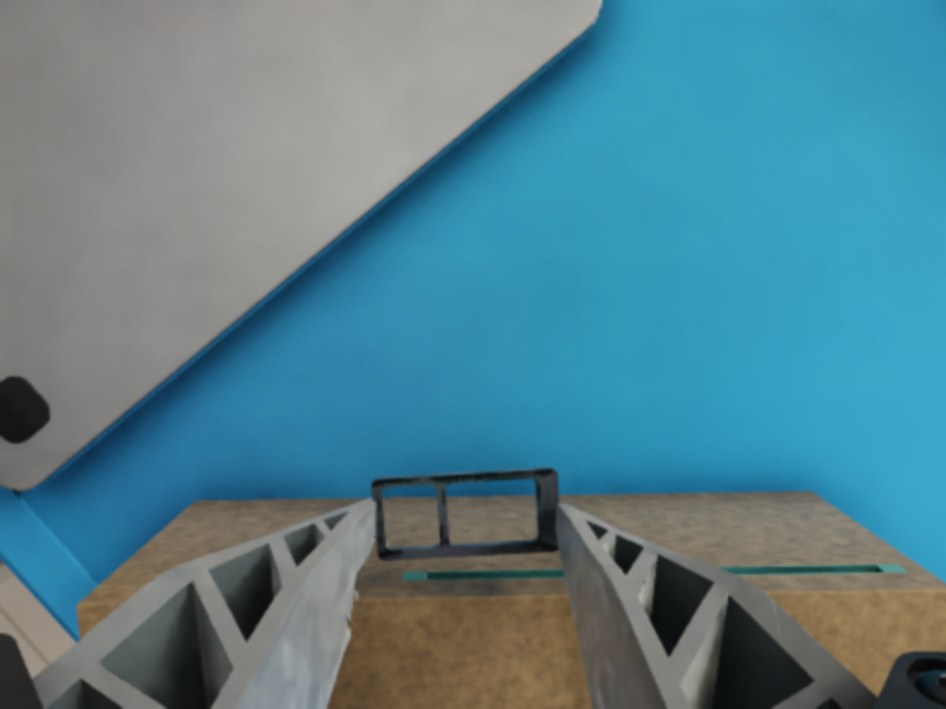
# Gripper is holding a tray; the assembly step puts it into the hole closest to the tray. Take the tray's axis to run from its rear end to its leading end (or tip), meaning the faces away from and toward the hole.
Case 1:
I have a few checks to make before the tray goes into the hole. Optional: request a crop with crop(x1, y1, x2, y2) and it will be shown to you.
crop(220, 269, 660, 709)
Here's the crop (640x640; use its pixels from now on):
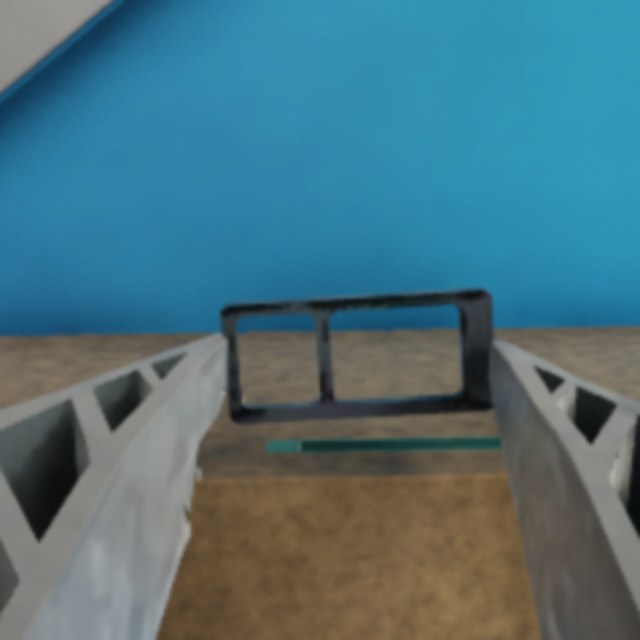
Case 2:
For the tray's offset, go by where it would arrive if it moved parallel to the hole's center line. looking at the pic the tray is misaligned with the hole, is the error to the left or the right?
to the left
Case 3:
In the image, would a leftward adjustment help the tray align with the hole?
No
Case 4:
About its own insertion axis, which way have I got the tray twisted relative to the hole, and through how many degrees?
Counterclockwise, through 6 degrees.
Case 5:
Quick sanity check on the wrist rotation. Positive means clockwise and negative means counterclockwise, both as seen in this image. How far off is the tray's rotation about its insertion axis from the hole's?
-6°
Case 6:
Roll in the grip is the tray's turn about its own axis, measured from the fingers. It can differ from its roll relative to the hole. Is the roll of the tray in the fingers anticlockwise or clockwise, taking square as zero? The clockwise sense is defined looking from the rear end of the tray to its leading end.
Anticlockwise
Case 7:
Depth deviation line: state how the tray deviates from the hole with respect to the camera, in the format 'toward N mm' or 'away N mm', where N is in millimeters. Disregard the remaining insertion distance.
toward 6 mm
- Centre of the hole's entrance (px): (431, 443)
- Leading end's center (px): (363, 415)
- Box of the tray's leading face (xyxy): [230, 406, 495, 424]
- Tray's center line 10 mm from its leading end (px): (362, 331)
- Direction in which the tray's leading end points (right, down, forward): [0.01, 0.99, 0.12]
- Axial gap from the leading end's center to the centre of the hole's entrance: 7 mm
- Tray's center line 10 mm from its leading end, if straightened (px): (362, 331)
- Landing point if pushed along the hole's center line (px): (364, 469)
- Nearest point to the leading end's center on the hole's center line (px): (431, 392)
